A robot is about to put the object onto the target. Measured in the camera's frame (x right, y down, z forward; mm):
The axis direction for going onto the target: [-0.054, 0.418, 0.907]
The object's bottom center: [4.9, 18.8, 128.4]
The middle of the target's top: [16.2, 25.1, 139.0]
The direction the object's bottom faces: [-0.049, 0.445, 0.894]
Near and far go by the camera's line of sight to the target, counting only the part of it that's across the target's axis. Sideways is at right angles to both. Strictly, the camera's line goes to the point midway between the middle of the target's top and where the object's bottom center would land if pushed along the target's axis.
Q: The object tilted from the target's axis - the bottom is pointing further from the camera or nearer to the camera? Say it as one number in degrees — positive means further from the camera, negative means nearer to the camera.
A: -1
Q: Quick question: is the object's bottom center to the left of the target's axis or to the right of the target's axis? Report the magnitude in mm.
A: Left, 11.4 mm
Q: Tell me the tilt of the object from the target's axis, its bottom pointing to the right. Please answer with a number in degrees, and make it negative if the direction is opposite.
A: 1
